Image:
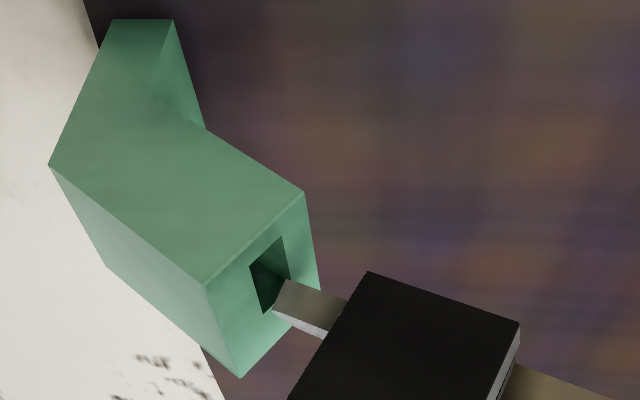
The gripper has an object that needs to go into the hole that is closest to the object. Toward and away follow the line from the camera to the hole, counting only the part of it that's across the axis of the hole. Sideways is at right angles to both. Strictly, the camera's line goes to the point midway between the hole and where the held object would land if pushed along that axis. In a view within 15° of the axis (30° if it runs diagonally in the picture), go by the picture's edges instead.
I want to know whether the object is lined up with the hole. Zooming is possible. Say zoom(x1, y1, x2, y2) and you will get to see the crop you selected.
zoom(190, 190, 370, 370)
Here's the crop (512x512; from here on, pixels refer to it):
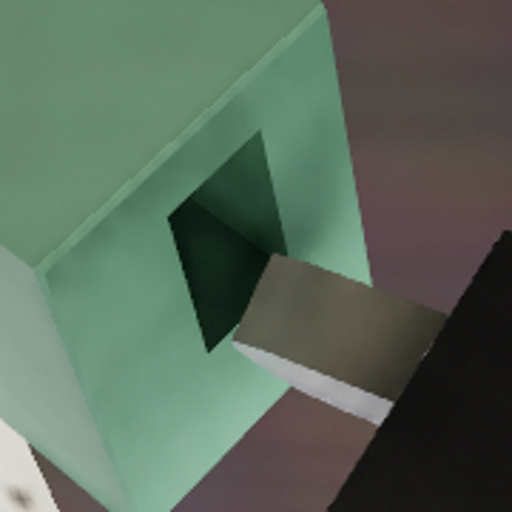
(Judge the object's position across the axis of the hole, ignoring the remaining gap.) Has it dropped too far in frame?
Yes
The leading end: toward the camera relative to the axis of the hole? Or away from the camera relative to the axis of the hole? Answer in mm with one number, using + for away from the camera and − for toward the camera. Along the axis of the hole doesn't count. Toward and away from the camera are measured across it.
6.1
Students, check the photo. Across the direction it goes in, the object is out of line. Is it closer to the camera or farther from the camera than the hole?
Farther
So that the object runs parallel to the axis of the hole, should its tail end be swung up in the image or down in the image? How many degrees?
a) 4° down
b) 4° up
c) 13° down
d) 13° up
c
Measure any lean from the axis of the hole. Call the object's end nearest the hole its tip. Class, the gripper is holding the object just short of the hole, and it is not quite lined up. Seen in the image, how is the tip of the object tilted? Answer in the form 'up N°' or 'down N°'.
down 13°
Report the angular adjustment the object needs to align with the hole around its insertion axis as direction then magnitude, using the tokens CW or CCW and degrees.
CW 19
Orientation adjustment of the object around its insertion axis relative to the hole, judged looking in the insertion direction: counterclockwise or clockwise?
clockwise
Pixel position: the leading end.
(270, 317)
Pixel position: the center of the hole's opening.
(233, 245)
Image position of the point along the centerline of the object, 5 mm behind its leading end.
(327, 339)
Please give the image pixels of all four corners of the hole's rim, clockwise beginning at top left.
(167, 216), (260, 128), (291, 270), (207, 354)
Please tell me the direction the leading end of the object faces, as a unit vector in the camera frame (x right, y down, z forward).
[-0.85, -0.26, 0.46]
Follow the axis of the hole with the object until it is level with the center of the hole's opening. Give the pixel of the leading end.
(242, 296)
